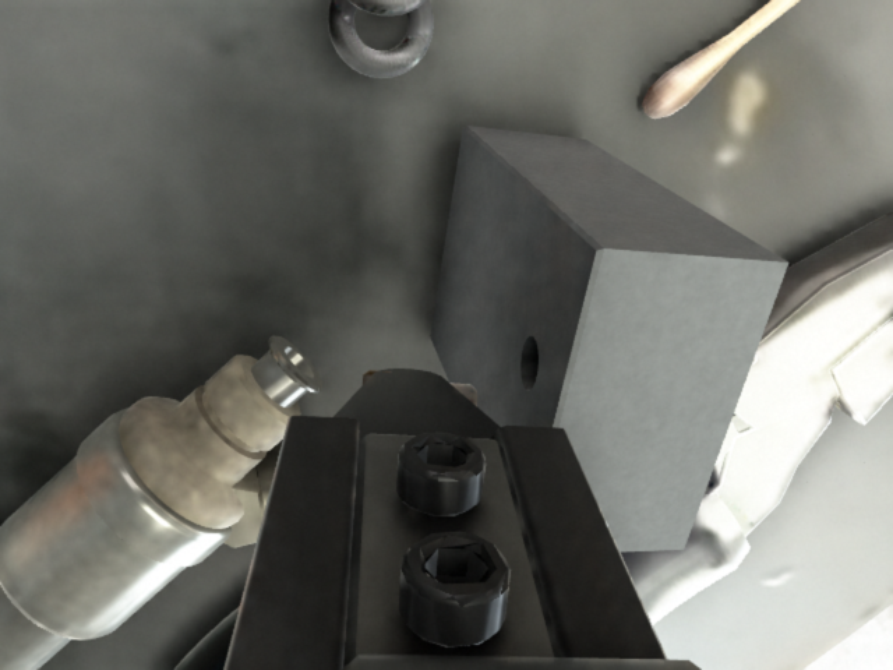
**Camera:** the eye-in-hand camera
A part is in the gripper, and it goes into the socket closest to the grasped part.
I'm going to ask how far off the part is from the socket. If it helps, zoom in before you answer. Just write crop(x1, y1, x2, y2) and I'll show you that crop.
crop(390, 240, 620, 470)
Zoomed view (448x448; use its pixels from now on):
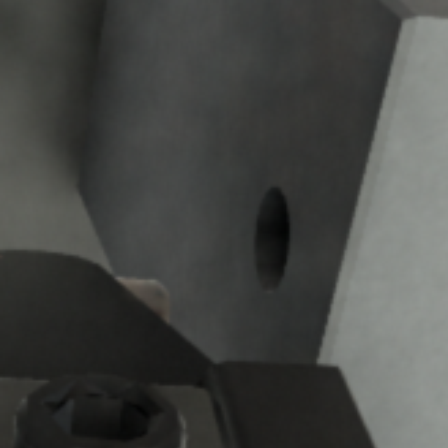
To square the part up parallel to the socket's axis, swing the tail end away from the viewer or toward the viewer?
toward
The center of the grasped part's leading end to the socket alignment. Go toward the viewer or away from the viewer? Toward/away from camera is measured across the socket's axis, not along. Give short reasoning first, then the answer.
Leading end at (168, 314), socket at (271, 239)
Gap along the axis ≈ 2.8 mm
Pushed straight in, it lands at (213, 315)
Its miss has a component of 56.8 px away from the viewer
Scale that way ≈ 5.96 px/mm
Offset = 56.8 / 5.96 = 9.5 mm
So: toward
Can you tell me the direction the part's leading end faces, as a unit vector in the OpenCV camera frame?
[1.00, 0.04, 0.05]
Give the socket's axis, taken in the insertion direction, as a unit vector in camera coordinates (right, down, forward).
[0.97, 0.04, 0.26]
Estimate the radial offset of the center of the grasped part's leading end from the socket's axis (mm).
10.5 mm
